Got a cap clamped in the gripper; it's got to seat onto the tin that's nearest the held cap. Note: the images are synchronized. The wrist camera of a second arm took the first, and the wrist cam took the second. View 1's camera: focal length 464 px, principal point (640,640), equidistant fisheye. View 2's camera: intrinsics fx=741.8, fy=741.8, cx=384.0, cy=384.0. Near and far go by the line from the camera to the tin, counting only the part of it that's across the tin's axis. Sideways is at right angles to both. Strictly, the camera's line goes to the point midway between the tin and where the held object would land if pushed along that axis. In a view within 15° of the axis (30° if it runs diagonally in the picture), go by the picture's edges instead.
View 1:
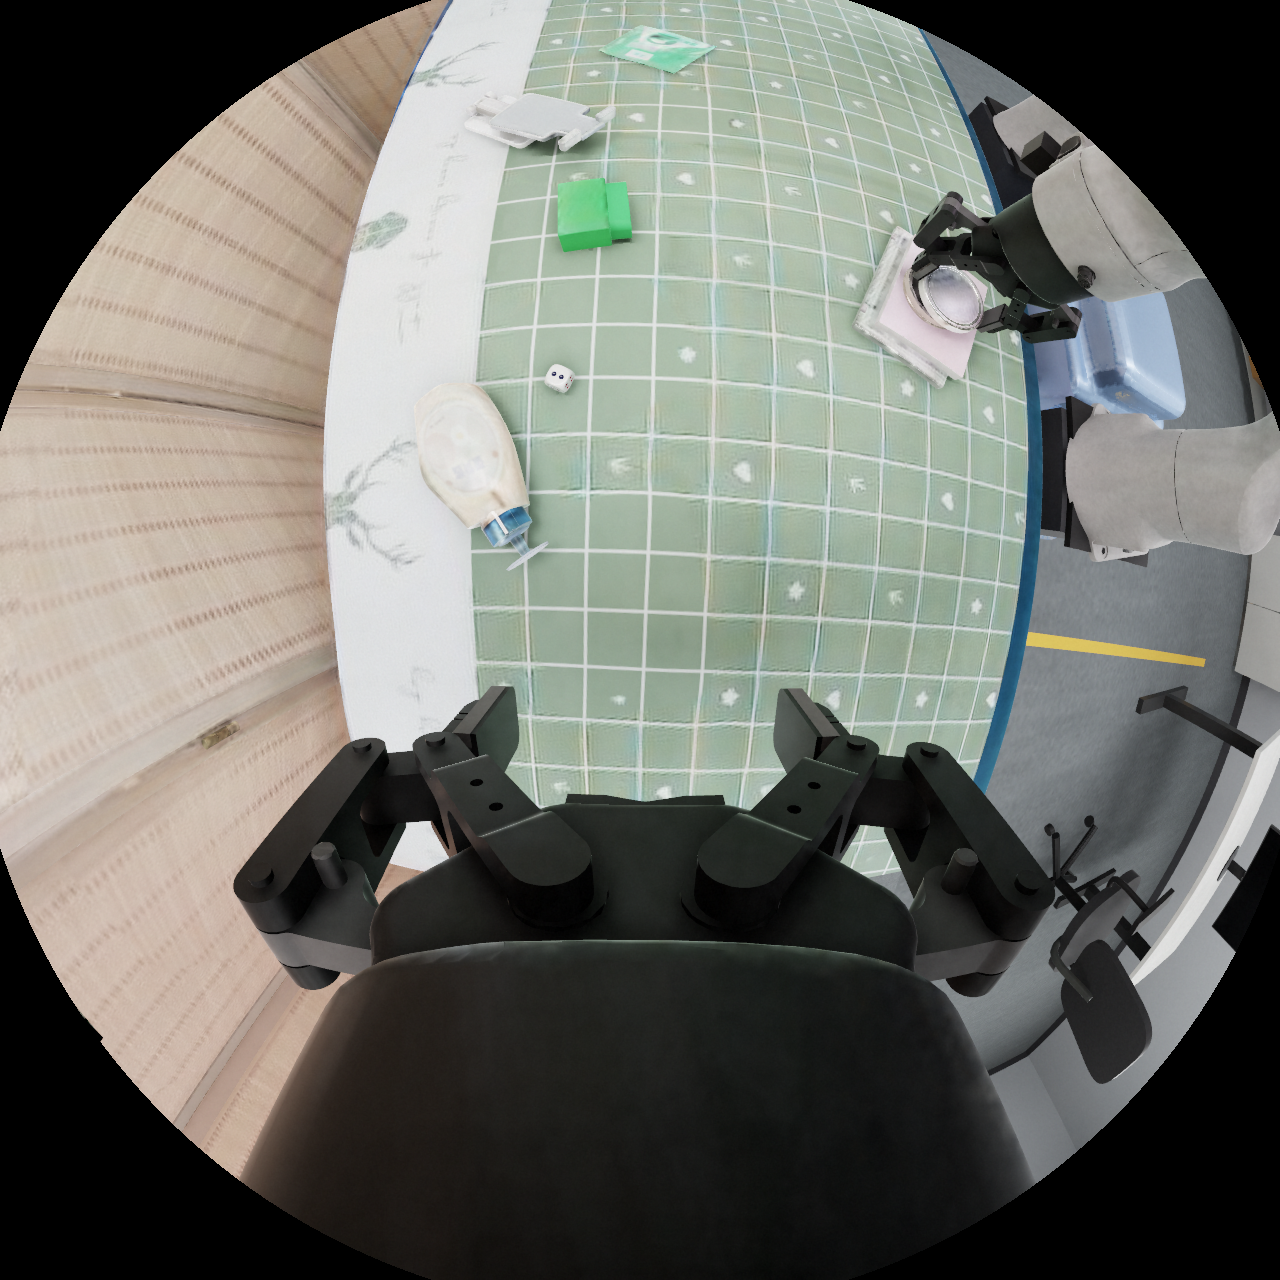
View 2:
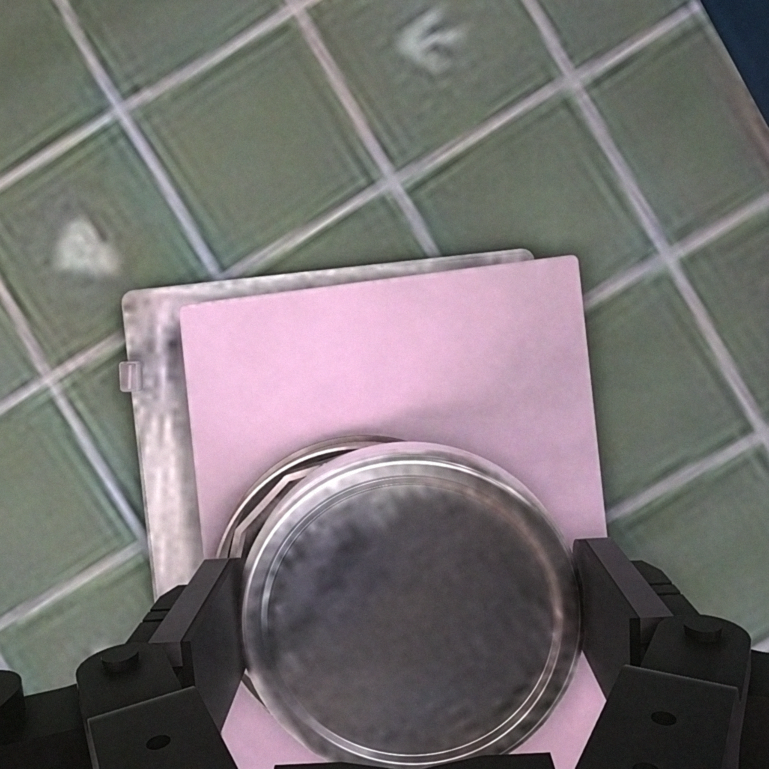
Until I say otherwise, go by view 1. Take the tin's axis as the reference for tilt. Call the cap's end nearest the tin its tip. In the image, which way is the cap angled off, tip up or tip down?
Tip up
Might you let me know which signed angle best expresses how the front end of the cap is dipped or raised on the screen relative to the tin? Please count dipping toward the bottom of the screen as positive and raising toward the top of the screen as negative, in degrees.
-2°
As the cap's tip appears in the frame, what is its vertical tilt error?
Tip tilted up
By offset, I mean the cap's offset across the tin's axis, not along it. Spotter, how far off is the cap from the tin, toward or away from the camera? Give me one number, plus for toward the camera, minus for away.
-3.6 mm
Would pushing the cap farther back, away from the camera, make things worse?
Yes
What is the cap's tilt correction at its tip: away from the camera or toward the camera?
The tip needs 4° toward the camera.
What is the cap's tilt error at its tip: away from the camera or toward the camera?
The tip is off by 4° away from the camera.
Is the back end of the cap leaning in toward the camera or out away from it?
toward
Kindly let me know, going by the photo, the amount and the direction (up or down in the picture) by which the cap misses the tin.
Down, 9.0 mm
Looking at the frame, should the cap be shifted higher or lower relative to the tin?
Higher
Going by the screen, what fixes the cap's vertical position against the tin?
Bring it higher
